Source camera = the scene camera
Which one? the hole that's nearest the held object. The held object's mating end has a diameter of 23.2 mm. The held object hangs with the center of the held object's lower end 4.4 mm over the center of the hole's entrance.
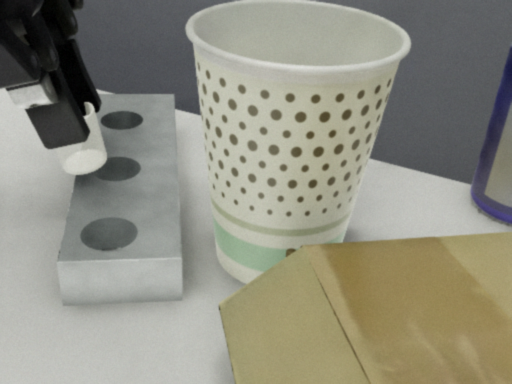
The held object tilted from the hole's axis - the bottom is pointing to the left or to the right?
Right
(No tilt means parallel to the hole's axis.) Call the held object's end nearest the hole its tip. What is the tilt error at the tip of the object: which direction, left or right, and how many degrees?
Right, 10°
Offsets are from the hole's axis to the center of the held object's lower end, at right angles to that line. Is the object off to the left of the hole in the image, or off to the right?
It's off to the left.
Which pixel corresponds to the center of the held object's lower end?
(85, 162)
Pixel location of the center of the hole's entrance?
(116, 168)
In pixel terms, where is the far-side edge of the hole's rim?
(115, 156)
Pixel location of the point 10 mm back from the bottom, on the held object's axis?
(80, 146)
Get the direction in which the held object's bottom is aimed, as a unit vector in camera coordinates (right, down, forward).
[0.11, 0.79, 0.60]
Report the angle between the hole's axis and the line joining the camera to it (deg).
60
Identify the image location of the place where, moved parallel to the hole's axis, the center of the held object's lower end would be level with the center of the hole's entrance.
(86, 170)
